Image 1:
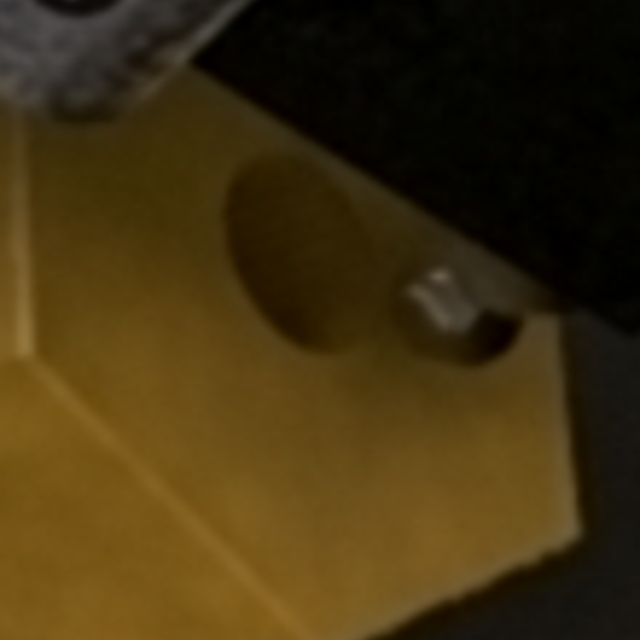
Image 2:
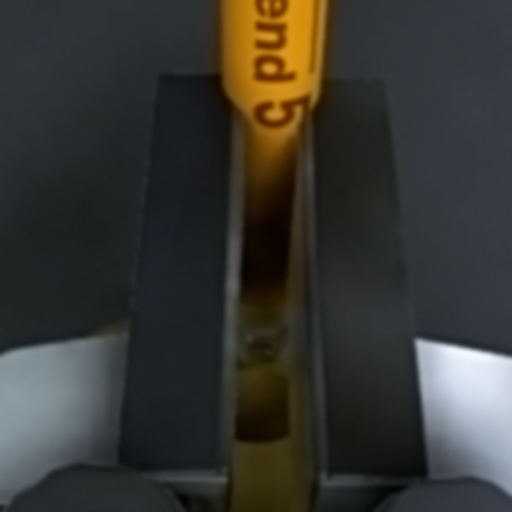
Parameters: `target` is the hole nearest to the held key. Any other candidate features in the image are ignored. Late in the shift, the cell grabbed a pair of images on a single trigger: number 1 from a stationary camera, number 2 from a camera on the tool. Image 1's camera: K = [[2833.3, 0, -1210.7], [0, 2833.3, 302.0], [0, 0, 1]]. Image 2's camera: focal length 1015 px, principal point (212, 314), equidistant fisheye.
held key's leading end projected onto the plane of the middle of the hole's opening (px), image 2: (259, 364)
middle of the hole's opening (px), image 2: (256, 405)
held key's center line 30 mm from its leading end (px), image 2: (268, 136)
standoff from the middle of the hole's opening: 0.25 cm
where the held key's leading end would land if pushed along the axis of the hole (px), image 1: (383, 339)
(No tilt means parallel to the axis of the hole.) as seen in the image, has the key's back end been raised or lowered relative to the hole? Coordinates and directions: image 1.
it's been raised.
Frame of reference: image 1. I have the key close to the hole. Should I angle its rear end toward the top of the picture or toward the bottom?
Bottom
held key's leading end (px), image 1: (426, 324)
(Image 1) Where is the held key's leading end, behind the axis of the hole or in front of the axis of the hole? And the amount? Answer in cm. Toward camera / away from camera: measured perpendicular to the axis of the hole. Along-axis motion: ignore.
behind, 0.30 cm
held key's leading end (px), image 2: (259, 346)
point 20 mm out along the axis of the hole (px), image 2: (263, 244)
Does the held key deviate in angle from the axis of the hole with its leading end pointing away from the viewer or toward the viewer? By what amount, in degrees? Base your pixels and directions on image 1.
away, 7 degrees
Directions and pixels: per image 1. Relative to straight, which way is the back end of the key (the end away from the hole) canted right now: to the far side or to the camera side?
Camera side
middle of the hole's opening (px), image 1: (303, 253)
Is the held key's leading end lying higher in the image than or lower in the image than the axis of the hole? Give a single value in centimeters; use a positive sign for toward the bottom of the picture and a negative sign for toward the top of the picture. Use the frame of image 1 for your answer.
0.55
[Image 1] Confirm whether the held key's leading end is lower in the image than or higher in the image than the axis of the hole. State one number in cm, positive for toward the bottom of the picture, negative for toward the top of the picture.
0.55
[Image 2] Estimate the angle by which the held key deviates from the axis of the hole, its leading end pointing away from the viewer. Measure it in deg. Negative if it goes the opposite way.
14
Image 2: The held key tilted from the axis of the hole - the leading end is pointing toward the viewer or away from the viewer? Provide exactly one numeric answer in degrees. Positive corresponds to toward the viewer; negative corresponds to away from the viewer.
-14
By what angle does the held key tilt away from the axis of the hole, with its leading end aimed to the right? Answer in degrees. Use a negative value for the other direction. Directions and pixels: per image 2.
0
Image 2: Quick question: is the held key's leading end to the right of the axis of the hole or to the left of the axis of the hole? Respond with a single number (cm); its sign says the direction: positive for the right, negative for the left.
0.01
